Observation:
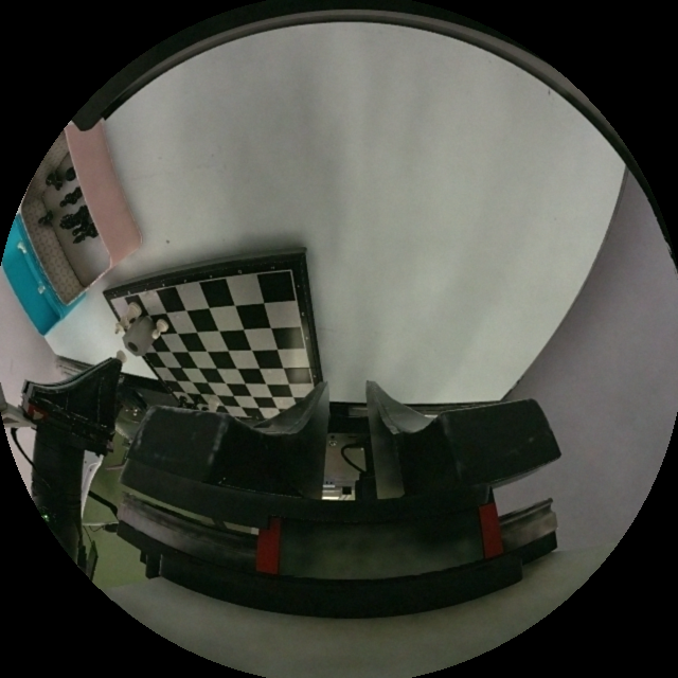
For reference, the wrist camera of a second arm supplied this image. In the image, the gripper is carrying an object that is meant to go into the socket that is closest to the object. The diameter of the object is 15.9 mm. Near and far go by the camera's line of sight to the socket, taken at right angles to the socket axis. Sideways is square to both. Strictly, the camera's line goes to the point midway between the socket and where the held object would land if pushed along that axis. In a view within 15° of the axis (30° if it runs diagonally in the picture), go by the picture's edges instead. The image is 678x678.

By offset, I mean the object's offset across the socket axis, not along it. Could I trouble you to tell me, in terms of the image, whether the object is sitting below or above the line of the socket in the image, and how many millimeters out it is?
Above, 3.9 mm
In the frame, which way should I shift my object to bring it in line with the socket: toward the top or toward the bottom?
bottom
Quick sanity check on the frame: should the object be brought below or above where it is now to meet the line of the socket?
Below
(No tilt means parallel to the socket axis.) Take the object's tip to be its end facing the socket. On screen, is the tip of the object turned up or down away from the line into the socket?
down
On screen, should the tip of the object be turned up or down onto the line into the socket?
up
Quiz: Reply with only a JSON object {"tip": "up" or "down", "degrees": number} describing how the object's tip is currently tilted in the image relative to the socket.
{"tip": "down", "degrees": 17}
